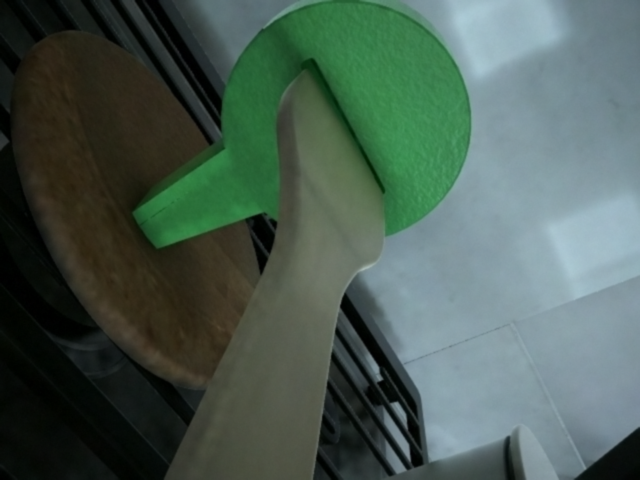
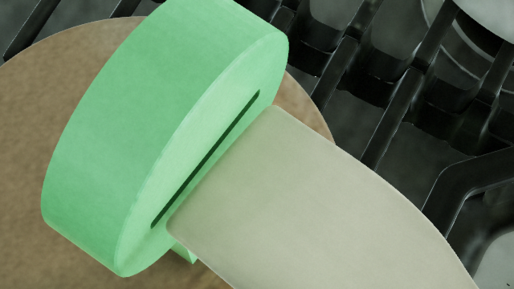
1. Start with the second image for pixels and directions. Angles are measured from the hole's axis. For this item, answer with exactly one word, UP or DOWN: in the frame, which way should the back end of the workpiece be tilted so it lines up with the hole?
UP

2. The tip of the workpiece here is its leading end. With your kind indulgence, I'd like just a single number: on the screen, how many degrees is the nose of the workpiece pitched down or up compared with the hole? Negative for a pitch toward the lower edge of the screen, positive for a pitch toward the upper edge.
+3°

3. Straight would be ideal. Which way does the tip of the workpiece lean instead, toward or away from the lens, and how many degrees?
Away from the lens, 2°

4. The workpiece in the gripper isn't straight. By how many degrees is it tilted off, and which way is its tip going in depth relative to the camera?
2°, tip away from the camera

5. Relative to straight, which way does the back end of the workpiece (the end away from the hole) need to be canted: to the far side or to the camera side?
Far side
